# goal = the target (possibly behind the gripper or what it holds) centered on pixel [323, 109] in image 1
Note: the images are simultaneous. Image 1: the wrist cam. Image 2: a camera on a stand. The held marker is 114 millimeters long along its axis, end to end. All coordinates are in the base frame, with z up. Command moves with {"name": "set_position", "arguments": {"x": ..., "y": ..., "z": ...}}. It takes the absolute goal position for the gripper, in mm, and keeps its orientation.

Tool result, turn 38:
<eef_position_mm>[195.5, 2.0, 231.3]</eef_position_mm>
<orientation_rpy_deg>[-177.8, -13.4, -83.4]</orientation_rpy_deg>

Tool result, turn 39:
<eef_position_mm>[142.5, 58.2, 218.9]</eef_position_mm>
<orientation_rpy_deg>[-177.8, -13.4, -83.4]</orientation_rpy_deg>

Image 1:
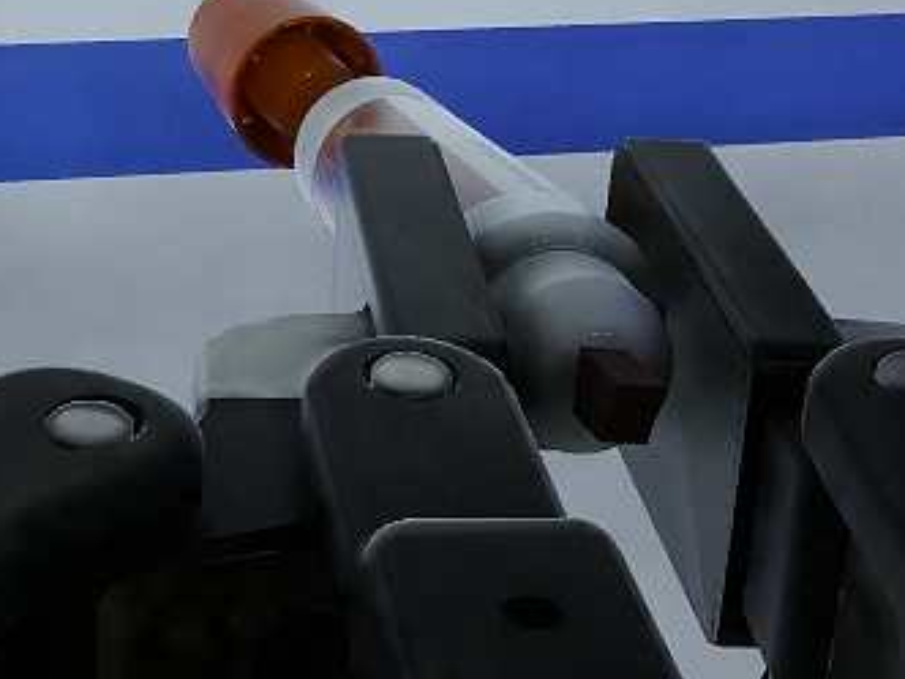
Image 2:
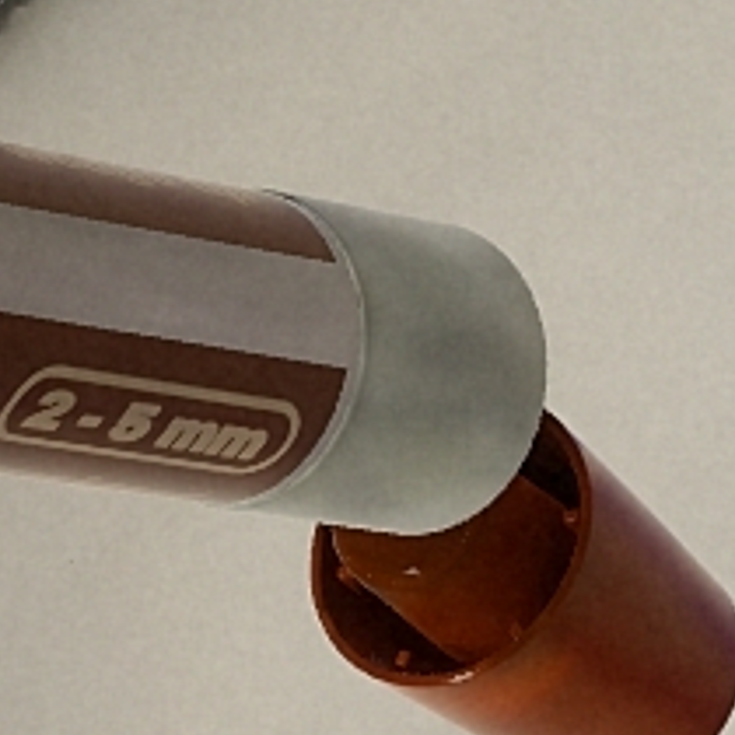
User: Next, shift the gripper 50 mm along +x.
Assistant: {"name": "set_position", "arguments": {"x": 192.5, "y": 58.2, "z": 218.9}}
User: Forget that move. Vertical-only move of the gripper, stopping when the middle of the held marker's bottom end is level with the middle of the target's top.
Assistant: {"name": "set_position", "arguments": {"x": 142.5, "y": 58.2, "z": 214.6}}
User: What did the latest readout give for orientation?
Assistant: [-177.8, -13.4, -83.4]
